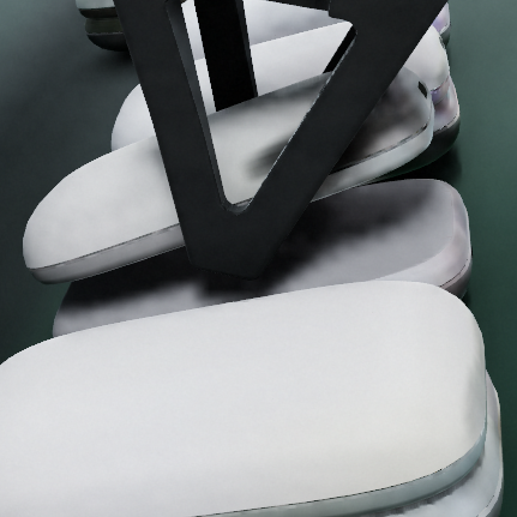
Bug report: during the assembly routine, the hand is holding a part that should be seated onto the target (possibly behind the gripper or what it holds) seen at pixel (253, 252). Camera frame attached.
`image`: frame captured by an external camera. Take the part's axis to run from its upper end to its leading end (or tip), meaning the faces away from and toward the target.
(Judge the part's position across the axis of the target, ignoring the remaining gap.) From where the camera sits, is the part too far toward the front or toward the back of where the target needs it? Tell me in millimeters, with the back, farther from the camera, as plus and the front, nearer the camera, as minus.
+3 mm
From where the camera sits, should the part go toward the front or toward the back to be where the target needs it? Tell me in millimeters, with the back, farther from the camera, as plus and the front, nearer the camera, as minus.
-3 mm
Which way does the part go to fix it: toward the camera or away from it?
Toward the camera, 3 mm.
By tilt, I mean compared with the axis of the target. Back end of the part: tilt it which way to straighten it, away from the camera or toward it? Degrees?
Toward the camera, 9°
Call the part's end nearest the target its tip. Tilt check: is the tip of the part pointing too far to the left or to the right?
right
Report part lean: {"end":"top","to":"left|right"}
{"end":"top","to":"left"}
